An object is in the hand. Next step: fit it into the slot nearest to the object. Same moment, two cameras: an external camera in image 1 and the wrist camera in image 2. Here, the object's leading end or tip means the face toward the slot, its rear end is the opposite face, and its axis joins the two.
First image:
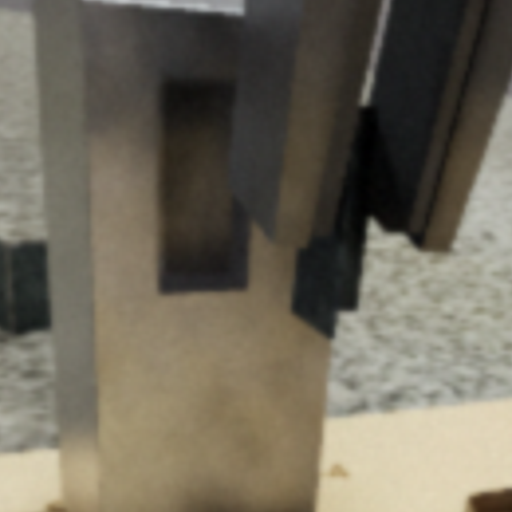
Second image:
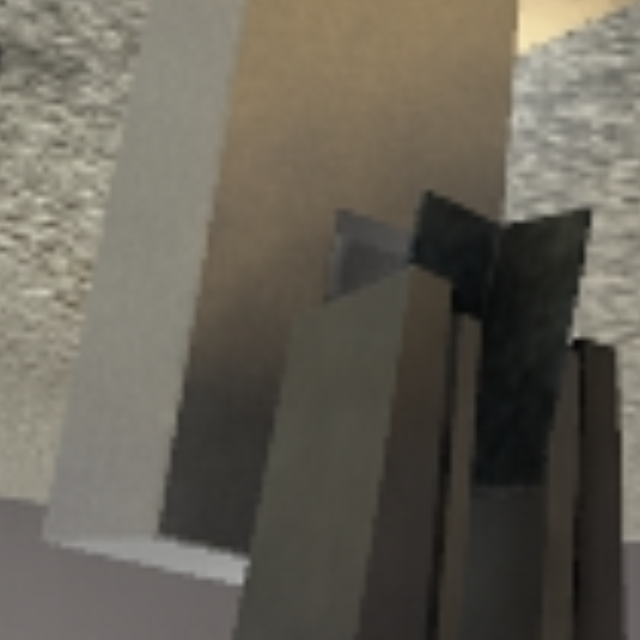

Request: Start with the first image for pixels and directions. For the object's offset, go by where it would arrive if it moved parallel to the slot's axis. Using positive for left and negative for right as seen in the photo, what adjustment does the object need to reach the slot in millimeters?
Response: +8.8 mm

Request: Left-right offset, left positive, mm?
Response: -8.8 mm

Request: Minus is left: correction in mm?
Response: -8.8 mm

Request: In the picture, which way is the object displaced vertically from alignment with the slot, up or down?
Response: Up

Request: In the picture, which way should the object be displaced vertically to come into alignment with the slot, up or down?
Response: Down

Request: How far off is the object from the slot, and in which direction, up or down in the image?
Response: 2.2 mm up

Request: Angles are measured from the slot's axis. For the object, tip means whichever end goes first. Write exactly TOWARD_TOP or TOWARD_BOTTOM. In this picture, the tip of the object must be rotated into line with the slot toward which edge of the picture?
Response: TOWARD_TOP

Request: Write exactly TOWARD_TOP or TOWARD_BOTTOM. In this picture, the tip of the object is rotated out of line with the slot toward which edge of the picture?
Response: TOWARD_BOTTOM

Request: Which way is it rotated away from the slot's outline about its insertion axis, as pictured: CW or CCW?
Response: CW
